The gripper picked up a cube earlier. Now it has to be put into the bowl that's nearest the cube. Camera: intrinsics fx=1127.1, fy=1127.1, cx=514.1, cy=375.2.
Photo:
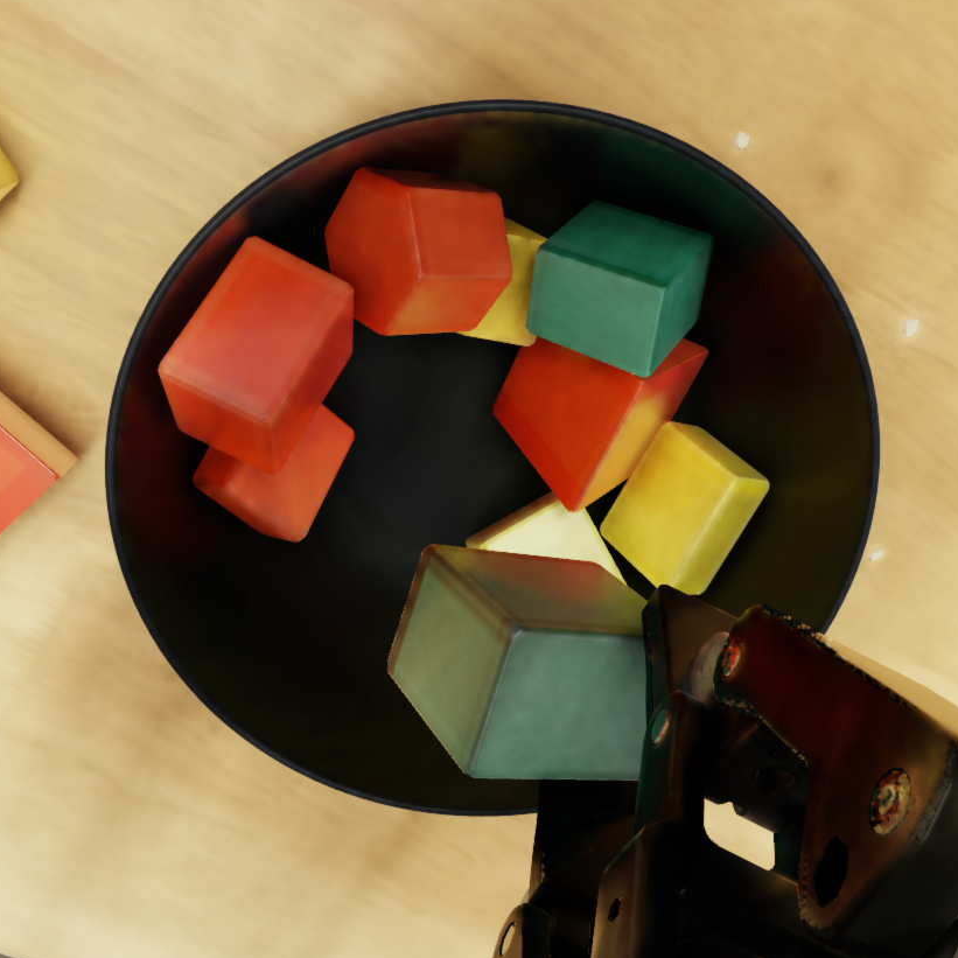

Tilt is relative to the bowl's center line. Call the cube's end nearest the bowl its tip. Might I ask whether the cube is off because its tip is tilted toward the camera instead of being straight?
Yes
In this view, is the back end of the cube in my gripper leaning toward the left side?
No
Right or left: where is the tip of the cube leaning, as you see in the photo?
left
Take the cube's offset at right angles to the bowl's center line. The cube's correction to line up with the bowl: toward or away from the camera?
Toward
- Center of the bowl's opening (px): (502, 497)
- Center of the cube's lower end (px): (494, 612)
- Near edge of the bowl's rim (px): (454, 112)
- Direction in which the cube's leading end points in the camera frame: [-0.46, -0.28, 0.84]
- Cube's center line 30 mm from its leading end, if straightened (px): (503, 701)
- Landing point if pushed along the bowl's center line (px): (486, 544)
